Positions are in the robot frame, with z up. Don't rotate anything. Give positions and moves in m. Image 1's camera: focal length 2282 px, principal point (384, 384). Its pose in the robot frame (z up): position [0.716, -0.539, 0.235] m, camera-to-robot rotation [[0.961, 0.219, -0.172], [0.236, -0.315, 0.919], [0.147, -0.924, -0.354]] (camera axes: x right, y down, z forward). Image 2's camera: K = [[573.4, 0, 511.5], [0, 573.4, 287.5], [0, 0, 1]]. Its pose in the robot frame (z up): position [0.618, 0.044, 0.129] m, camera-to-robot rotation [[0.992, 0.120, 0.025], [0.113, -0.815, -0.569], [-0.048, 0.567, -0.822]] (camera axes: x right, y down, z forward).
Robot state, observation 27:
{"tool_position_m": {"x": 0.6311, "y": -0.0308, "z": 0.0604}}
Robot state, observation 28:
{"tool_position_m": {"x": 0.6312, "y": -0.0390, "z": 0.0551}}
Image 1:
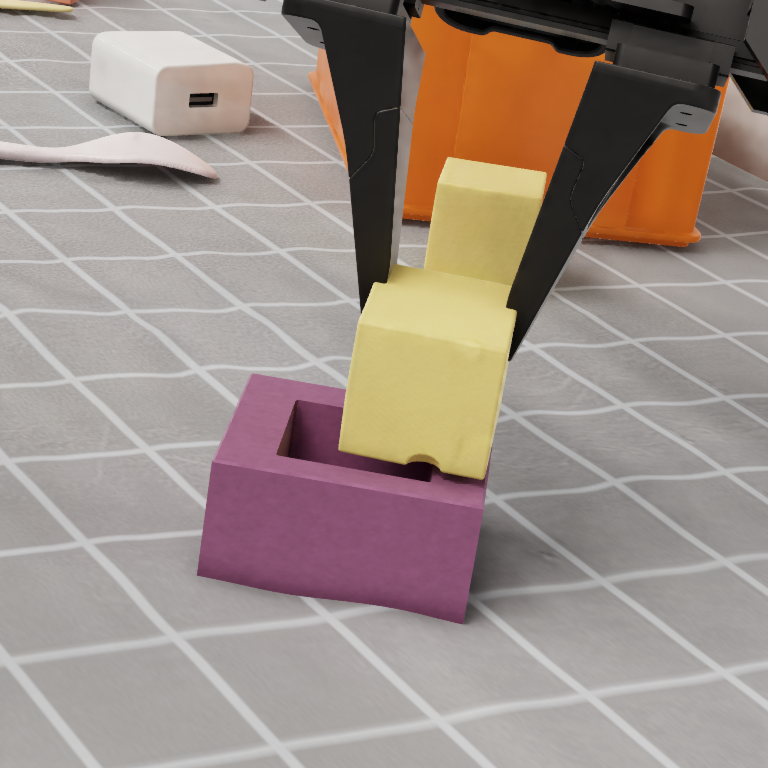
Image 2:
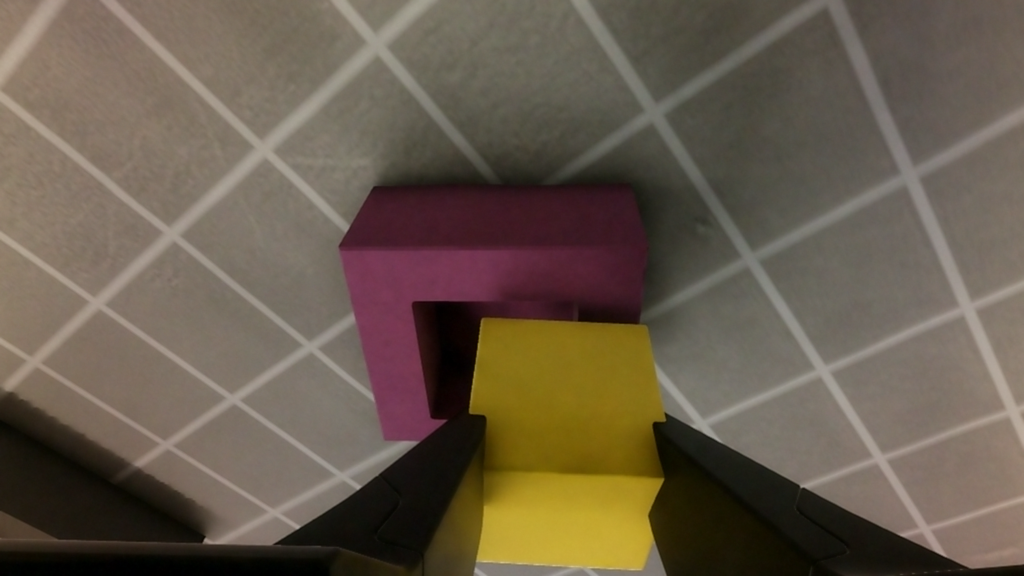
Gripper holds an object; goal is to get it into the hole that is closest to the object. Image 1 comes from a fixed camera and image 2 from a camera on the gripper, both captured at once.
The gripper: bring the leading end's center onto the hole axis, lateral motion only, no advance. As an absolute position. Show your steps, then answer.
Now at {"x": 0.6312, "y": -0.0390, "z": 0.0551}
Move by {"x": -0.0136, "y": -0.0026, "z": 0.0000}
x: 0.6312 - 0.0136 = 0.6176
y: -0.0390 - 0.0026 = -0.0416
z: 0.0551 + 0.0000 = 0.0551
Answer: {"x": 0.6176, "y": -0.0416, "z": 0.0551}
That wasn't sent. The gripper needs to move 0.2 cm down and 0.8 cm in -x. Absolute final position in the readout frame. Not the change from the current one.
{"x": 0.6232, "y": -0.0390, "z": 0.0531}
